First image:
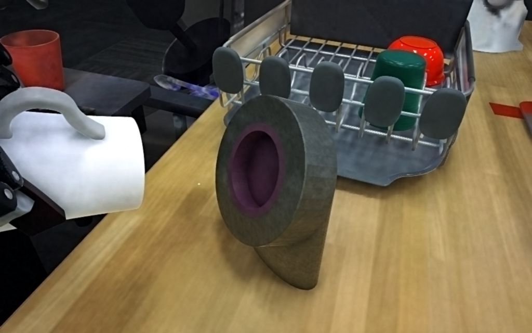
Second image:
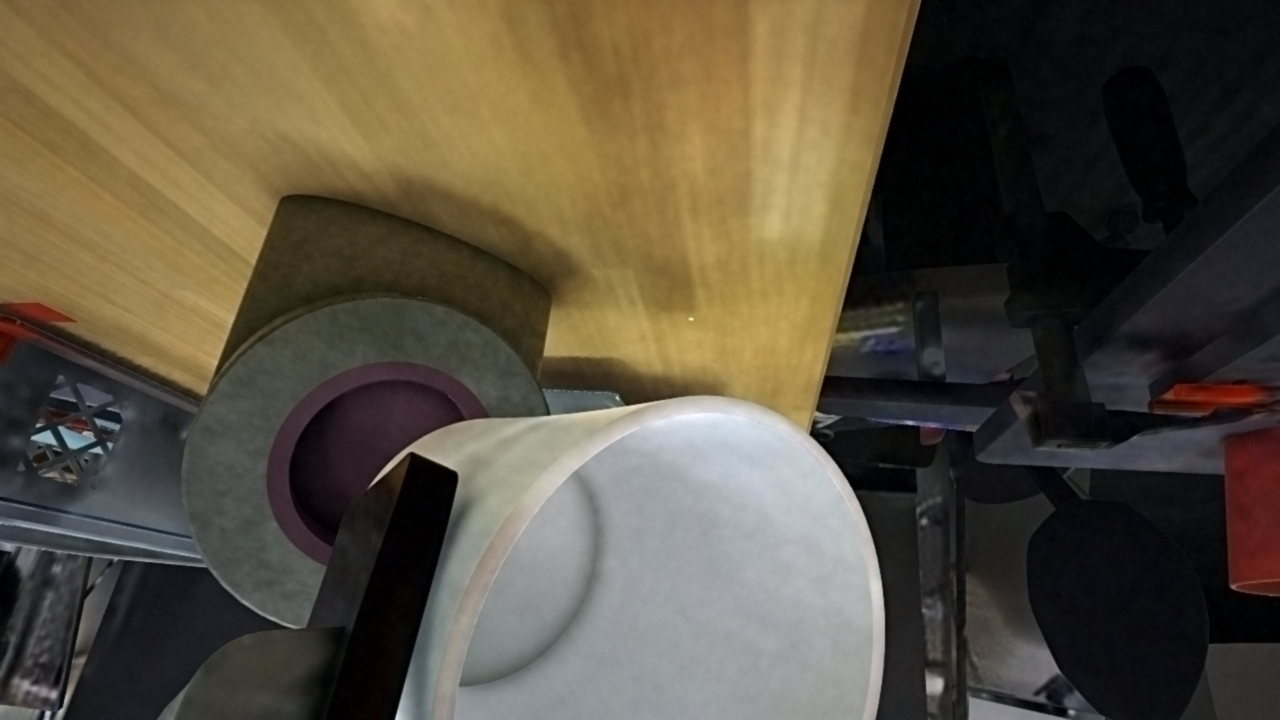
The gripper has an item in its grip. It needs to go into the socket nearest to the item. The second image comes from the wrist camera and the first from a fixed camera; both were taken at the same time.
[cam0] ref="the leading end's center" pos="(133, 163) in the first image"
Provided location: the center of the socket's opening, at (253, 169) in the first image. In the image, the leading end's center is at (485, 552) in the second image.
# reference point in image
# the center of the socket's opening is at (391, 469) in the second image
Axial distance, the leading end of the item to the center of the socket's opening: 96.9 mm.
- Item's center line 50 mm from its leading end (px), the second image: (585, 606)
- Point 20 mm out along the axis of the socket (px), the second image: (400, 485)
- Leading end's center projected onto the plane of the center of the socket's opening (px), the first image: (247, 173)
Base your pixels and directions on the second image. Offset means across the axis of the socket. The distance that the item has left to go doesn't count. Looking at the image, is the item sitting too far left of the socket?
No
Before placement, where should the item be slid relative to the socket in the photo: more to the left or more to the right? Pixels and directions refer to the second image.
It should be slid more to the left.
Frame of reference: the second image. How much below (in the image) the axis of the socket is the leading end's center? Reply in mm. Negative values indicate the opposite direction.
-5
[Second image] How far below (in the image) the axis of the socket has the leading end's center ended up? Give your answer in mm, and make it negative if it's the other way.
-5
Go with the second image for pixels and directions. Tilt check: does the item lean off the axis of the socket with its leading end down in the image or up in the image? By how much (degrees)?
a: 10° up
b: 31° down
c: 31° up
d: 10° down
d
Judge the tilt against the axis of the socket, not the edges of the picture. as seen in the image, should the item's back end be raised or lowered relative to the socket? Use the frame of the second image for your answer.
it should be lowered.
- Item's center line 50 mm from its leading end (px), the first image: (51, 168)
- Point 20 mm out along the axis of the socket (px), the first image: (233, 167)
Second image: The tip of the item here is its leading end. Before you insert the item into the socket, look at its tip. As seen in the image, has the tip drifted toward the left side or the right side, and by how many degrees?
The left side, 5 degrees
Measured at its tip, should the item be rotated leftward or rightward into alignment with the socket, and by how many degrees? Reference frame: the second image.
Rightward, 5°
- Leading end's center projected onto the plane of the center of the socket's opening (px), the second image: (412, 452)
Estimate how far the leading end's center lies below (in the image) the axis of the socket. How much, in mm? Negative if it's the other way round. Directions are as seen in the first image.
4
